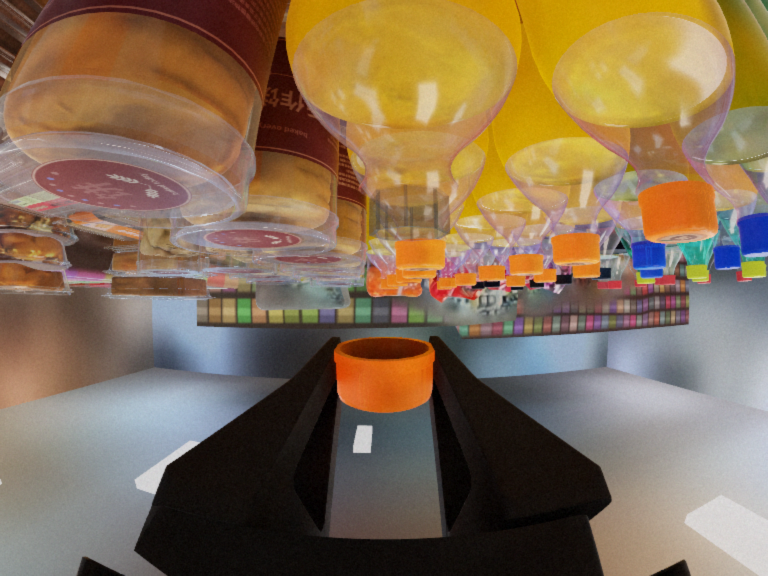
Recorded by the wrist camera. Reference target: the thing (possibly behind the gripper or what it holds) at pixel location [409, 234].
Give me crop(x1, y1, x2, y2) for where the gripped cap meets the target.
crop(280, 190, 550, 460)
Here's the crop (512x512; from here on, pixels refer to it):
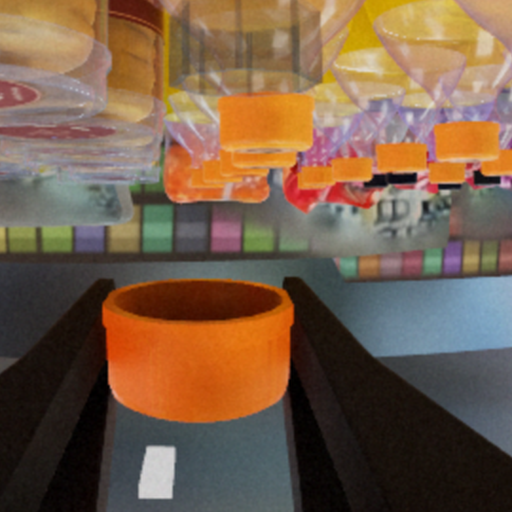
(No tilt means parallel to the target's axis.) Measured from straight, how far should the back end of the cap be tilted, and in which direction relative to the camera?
6°, toward the camera
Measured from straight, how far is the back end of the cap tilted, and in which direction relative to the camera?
6°, away from the camera
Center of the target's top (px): [245, 84]
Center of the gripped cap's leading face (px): [198, 298]
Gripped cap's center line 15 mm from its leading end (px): [198, 383]
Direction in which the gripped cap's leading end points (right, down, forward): [-0.01, -1.00, -0.07]
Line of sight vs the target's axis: 79°
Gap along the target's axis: 35.8 mm
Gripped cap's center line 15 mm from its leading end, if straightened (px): [198, 386]
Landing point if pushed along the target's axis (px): [197, 81]
